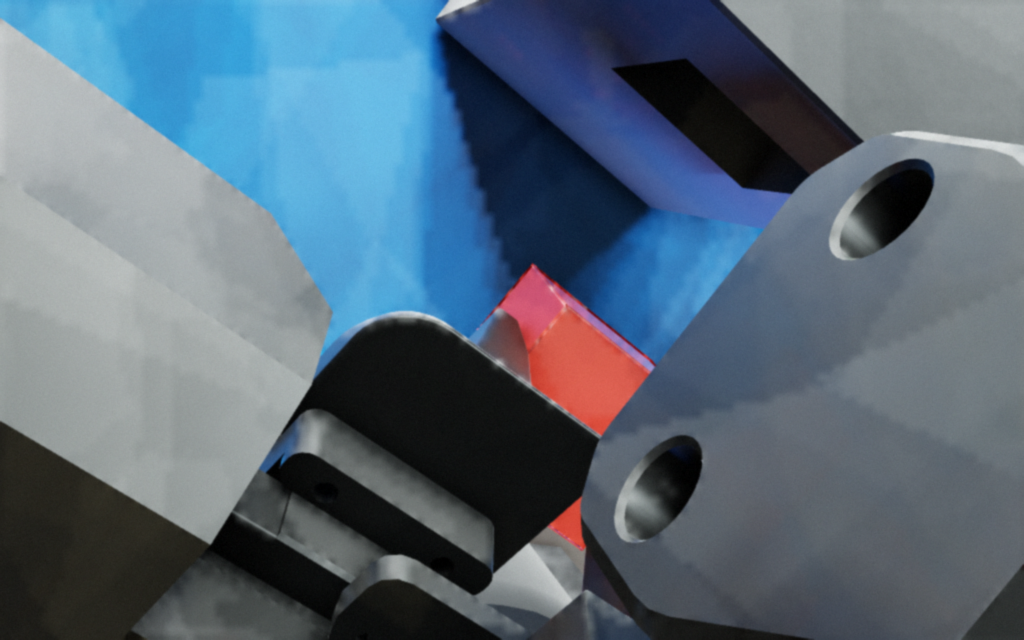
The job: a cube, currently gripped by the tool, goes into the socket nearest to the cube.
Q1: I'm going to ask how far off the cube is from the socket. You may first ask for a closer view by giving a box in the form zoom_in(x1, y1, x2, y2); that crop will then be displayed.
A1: zoom_in(410, 0, 930, 520)
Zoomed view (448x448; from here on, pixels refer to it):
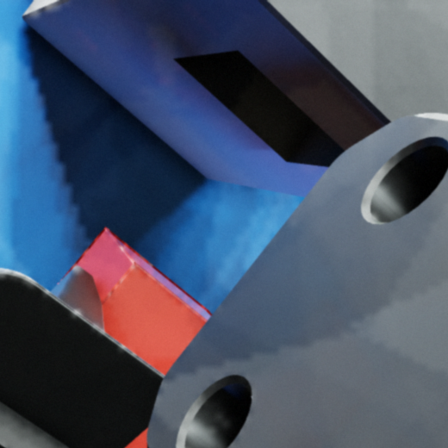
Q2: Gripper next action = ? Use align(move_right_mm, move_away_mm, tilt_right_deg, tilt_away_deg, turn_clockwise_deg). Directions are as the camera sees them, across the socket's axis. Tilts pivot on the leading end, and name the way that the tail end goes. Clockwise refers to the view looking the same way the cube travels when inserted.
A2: align(-6.4, -21.1, 4, -7, 1)
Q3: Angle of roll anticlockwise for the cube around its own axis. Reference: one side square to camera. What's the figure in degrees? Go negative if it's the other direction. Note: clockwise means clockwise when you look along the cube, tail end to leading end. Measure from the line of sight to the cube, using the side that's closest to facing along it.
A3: -23
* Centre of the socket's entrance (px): x=265, y=112
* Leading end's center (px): x=175, y=288
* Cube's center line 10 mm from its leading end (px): x=142, y=327
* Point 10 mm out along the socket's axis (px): x=230, y=157
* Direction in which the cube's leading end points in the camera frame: [0.64, -0.76, -0.11]
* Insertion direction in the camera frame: [0.60, -0.80, 0.03]
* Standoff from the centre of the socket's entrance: 32.5 mm
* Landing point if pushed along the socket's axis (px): x=274, y=156
